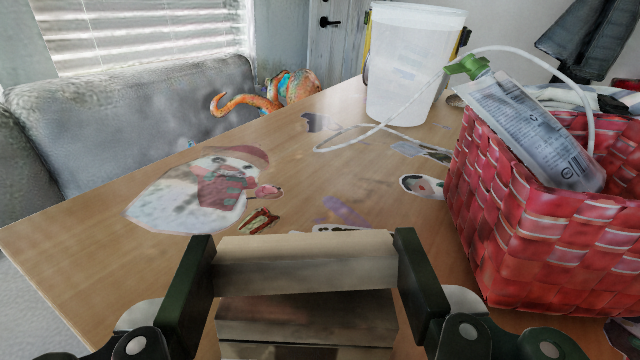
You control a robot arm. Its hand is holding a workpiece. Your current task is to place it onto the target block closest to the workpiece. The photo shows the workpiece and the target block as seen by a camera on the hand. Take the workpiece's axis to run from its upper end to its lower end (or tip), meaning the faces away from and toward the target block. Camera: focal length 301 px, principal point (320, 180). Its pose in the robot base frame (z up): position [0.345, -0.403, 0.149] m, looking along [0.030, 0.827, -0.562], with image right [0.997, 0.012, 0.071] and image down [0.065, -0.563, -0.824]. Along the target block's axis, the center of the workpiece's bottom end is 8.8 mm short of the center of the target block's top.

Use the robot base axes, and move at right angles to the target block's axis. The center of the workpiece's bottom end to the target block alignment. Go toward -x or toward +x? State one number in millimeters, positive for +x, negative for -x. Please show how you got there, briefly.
Move to the right ≈ 1.4 mm, along [1.00, -0.02, 0.00]
Move away from the viewer ≈ -4.3 mm, along [0.02, 1.00, 0.00]
x: 1.4 × 1.0 + -4.3 × 0.02 = 1.3 mm
=> +1.3
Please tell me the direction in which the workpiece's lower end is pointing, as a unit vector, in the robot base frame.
[0.10, -0.34, -0.94]
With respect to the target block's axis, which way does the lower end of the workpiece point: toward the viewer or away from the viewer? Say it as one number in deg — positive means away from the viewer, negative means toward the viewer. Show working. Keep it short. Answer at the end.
If it were straight, the workpiece would be seen about 38° from end-on
It's seen about 58° from end-on
Its upper end leans 58 - 38 = 20° away from the viewer, so its lower end points toward the viewer
=> -20
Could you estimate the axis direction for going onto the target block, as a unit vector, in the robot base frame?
[0.00, 0.00, -1.00]
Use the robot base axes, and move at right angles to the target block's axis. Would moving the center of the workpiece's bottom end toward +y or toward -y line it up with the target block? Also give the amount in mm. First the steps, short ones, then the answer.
Move to the right ≈ 1.4 mm, along [1.00, -0.02, 0.00]
Move away from the viewer ≈ -4.3 mm, along [0.02, 1.00, 0.00]
y: 1.4 × -0.02 + -4.3 × 1.0 = -4.3 mm
=> 4.3 mm -y
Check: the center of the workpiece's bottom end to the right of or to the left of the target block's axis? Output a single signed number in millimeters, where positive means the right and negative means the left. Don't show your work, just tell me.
-1.4
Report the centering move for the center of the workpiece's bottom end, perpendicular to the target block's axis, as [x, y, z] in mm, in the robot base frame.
[1.3, -4.3, 0.0]
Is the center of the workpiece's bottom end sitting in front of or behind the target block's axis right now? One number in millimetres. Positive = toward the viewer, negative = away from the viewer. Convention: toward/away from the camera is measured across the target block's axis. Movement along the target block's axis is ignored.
-4.3
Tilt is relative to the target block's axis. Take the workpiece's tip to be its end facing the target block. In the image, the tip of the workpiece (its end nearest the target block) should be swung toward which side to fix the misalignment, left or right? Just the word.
left
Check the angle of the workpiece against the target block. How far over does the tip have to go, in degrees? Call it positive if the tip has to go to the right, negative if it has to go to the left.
-6°
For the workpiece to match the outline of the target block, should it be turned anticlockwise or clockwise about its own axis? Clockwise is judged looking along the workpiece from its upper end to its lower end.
Clockwise
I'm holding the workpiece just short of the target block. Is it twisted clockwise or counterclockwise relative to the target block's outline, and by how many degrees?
Counterclockwise, 3 degrees.
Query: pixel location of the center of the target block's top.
(308, 297)
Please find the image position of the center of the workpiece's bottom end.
(307, 275)
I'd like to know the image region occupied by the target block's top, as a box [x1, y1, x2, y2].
[212, 269, 400, 329]
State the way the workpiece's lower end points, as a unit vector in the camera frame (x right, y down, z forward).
[0.03, 0.97, 0.25]
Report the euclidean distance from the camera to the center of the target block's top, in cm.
14.0 cm
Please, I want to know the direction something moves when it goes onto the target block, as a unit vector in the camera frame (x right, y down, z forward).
[-0.07, 0.82, 0.56]
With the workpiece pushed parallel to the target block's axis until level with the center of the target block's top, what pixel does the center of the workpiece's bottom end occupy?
(306, 288)
